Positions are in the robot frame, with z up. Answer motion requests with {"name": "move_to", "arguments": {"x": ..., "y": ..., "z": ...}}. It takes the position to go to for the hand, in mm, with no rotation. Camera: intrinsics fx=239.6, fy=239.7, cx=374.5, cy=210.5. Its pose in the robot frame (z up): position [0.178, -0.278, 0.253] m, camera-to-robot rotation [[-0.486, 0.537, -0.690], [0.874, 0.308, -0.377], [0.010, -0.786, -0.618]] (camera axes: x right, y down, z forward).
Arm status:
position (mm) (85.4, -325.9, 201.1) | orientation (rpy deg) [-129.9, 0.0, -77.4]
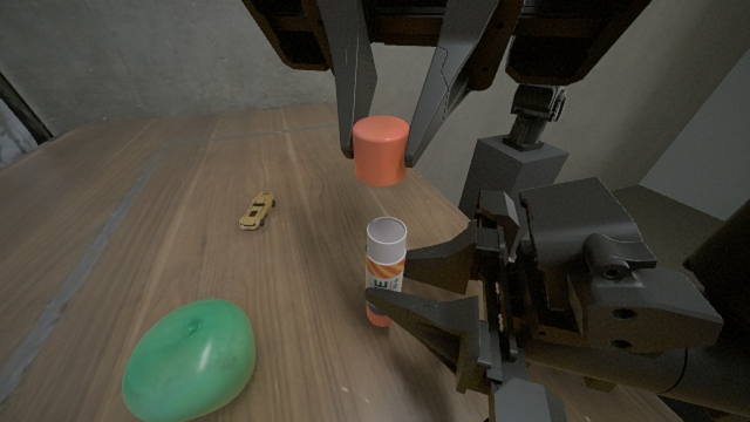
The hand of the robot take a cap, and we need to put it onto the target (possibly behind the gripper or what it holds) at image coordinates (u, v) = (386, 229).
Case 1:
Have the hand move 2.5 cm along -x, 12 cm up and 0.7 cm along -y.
{"name": "move_to", "arguments": {"x": 60.4, "y": -332.9, "z": 321.1}}
